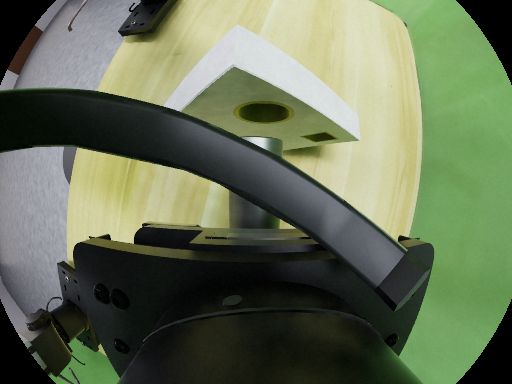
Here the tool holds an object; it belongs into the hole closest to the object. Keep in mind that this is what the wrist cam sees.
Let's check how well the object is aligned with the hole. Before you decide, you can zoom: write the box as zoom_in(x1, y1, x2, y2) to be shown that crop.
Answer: zoom_in(190, 30, 410, 250)
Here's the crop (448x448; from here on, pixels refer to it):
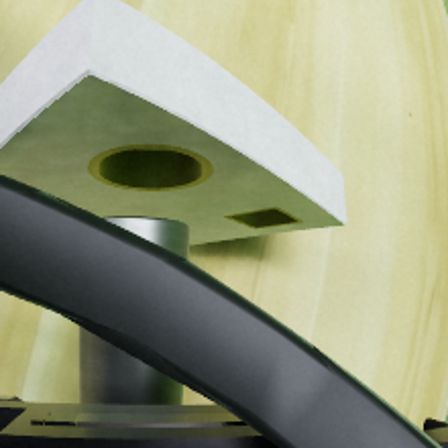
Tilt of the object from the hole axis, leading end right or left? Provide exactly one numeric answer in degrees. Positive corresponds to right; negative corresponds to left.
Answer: 0
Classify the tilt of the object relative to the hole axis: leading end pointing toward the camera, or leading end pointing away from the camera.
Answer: toward
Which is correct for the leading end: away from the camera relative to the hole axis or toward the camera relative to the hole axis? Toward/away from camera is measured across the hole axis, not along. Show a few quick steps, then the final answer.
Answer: Leading end at [135, 223], hole at [150, 170]
Gap along the axis ≈ 18.2 mm
Pushed straight in, it lands at [136, 166]
Its miss has a component of 3.7 px toward the camera
Scale that way ≈ 1.23 px/mm
Offset = 3.7 / 1.23 = 3.0 mm
Answer: toward
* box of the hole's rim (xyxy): [97, 148, 203, 188]
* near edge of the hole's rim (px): [152, 148]
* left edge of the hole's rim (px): [97, 170]
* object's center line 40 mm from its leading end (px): [131, 358]
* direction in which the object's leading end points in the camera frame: [0.03, -0.99, -0.15]
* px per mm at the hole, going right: 3.2
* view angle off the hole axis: 68°
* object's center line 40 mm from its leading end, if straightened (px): [131, 361]
